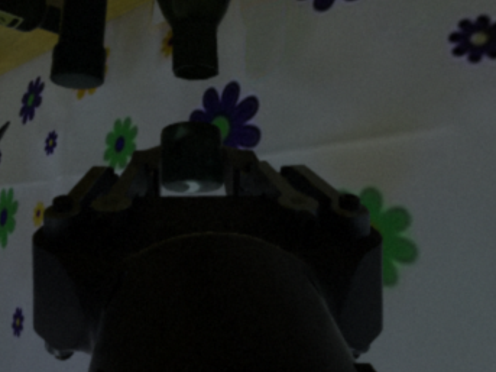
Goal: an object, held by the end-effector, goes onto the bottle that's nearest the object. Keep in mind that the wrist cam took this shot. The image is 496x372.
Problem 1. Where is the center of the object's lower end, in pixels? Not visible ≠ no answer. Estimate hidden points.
(191, 130)

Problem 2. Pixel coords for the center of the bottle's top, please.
(196, 72)

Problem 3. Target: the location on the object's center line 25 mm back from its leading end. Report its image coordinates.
(192, 179)

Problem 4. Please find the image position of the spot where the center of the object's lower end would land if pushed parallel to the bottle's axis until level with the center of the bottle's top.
(190, 75)

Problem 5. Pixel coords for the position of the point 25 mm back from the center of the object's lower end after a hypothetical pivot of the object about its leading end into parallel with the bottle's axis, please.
(192, 180)

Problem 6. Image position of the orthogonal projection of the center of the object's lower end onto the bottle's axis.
(197, 128)

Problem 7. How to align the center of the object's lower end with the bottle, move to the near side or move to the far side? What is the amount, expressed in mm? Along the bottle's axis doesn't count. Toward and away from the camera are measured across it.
Can't tell exactly from this view: probably between 9.0 mm to the near side and 1.0 mm to the far side. I'd look again from closer, or from another side.

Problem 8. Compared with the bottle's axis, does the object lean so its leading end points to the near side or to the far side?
far side

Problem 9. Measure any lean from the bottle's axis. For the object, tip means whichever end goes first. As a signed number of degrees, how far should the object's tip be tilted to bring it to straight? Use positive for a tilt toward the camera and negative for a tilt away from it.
+6.9°

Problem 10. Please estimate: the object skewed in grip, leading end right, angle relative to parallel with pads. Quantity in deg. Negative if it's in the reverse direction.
+0.1

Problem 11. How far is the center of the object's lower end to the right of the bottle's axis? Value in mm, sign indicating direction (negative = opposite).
-3.3

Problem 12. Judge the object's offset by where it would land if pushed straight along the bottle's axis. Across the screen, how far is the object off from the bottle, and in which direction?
3.3 mm to the left
